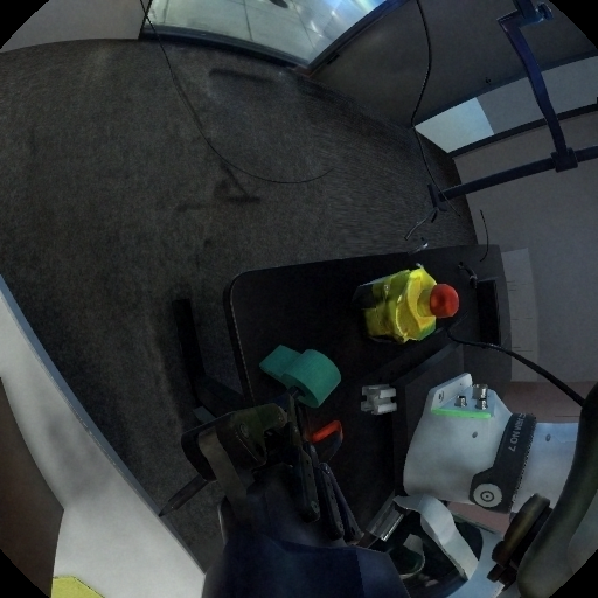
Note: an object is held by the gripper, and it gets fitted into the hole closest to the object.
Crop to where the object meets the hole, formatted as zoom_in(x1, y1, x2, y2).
zoom_in(250, 320, 370, 440)
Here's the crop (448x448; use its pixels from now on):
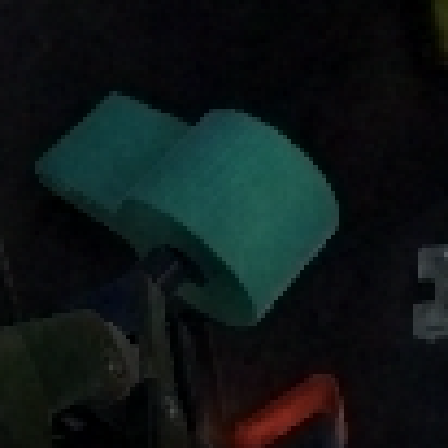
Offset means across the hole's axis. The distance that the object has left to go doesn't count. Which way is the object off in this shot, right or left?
It's off to the left.
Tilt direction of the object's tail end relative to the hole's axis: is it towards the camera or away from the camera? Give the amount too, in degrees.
1.2° away
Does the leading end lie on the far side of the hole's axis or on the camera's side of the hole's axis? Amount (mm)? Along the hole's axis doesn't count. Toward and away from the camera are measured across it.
Can't tell exactly from this view: probably between 6.0 mm to the camera's side and 6.0 mm to the far side. I'd look again from closer, or from another side.
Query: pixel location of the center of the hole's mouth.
[184, 265]
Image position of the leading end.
[171, 261]
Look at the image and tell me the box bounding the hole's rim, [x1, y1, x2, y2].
[161, 244, 206, 286]
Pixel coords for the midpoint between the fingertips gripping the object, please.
[122, 321]
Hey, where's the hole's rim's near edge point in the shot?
[190, 258]
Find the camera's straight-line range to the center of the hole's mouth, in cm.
21.0 cm
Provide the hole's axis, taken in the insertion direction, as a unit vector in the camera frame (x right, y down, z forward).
[0.65, -0.55, 0.53]
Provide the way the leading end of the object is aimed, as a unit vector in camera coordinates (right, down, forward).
[0.65, -0.55, 0.51]
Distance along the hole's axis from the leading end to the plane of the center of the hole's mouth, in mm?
1.3 mm
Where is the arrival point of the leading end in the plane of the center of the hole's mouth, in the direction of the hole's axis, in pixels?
[175, 257]
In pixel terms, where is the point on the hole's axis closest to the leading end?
[180, 270]
